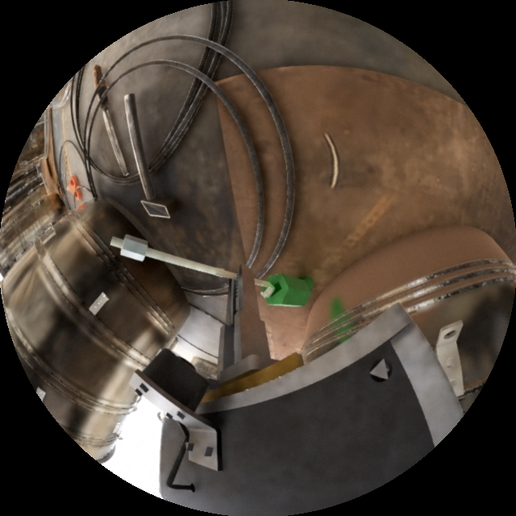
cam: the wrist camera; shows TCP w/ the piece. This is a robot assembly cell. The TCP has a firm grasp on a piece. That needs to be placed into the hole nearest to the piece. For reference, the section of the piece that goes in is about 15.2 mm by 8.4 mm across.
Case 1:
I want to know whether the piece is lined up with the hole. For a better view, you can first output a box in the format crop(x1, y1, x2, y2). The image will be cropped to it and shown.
crop(230, 250, 330, 350)
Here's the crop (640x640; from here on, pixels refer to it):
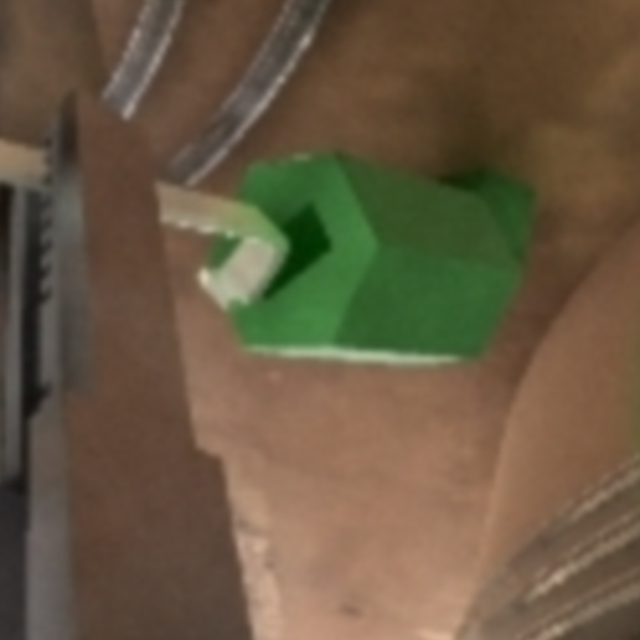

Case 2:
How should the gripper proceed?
Twist the piece 20 degrees clockwise, as seen from its back end. Move the piece 2.3 mm up in the image and 3.3 mm towards the camera. Then guide it straight in.

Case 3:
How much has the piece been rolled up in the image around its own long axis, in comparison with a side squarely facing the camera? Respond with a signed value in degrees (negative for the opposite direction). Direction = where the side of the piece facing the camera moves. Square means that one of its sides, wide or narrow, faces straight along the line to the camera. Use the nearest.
-28

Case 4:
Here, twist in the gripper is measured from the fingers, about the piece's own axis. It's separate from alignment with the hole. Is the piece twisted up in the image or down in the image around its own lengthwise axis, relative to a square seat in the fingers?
up

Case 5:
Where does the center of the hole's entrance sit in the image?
[288, 252]

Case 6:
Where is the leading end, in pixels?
[260, 261]

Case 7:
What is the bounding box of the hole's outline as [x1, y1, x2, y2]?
[245, 200, 333, 302]

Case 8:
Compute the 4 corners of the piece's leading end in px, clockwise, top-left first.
[266, 216], [295, 246], [255, 306], [227, 275]

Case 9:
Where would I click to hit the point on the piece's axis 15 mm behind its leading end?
[196, 248]

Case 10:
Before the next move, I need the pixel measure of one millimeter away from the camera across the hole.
4.7

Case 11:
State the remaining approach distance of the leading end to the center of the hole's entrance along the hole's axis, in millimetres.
2.3 mm

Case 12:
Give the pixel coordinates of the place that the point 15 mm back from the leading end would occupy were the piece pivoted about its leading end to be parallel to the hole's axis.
[196, 249]

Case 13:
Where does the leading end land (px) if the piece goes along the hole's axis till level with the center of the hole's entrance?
[269, 263]

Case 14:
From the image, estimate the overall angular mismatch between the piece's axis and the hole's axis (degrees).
1 degree
